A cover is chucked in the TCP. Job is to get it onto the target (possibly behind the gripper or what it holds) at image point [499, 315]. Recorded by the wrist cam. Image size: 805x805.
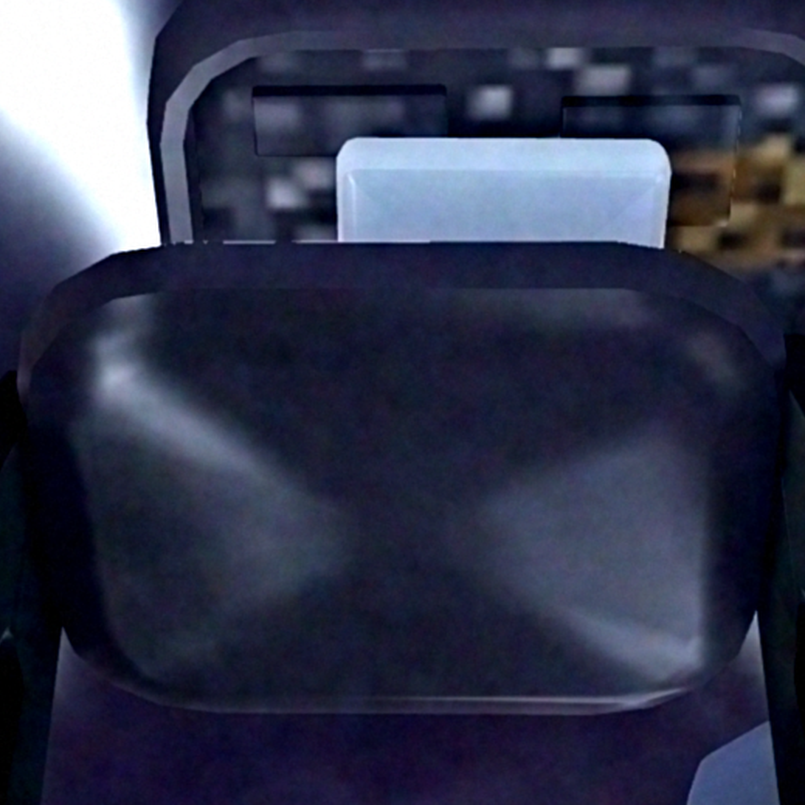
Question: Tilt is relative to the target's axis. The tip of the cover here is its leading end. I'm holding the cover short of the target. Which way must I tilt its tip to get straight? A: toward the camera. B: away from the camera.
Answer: A
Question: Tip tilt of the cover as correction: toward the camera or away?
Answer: As correction, the tip should be tilted 3° toward the camera.
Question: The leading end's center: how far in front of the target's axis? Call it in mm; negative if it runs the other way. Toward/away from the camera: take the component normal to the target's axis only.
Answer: -1.6
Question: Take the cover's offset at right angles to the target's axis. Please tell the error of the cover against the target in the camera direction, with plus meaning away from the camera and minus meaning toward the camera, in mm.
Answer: +1.6 mm
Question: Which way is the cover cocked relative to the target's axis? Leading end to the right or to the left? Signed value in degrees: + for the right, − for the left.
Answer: 0
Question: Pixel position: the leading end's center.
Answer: (402, 473)
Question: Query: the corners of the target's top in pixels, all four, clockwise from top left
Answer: (333, 166), (677, 168), (647, 448), (340, 446)
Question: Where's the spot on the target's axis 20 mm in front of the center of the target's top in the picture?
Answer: (514, 590)
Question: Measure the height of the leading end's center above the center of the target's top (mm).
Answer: 10.8
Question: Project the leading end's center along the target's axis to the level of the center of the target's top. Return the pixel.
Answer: (403, 335)
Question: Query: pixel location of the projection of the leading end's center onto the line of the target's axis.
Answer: (506, 453)
